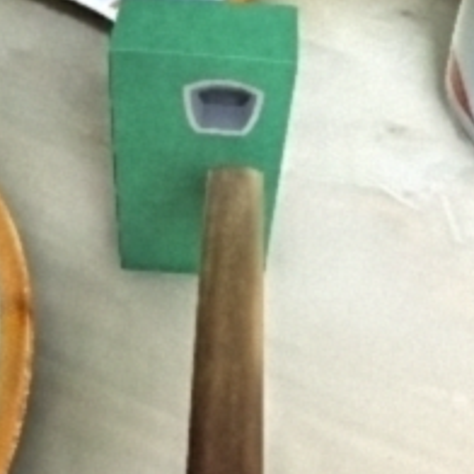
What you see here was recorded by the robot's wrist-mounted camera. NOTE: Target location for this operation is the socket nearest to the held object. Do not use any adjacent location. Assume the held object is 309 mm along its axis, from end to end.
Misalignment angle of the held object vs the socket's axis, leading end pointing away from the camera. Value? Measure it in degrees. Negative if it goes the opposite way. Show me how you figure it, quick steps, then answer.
Leading end at x=234, y=180
50 mm back along its center line: x=227, y=344
If it were straight, that would be at x=225, y=343
The difference has a component of 0.5 px farther from the camera
At about 2.33 px/mm, that's 0.5 / 2.33 = 0.2 mm
Its tail end leans asin(0.2 / 50) = 0° that way
Answer: 0
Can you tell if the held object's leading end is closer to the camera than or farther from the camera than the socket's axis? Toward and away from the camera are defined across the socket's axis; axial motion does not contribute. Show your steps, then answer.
Leading end at x=234, y=180, socket at x=222, y=107
Gap along the axis ≈ 20.0 mm
Pushed straight in, it lands at x=238, y=128
Its miss has a component of 19.3 px farther from the camera
Scale that way ≈ 2.66 px/mm
Offset = 19.3 / 2.66 = 7.3 mm
Answer: farther
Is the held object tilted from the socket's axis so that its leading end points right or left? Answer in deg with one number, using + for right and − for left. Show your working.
Leading end at x=234, y=180
50 mm back along its center line: x=227, y=344
If it were straight, that would be at x=225, y=343
The difference has a component of 2.5 px right
At about 4.43 px/mm, that's 2.5 / 4.43 = 0.6 mm
Its tail end leans asin(0.6 / 50) = 1° that way, so its leading end points left
Answer: -1
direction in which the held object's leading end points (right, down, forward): [-0.01, -0.82, 0.57]
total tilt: 1°
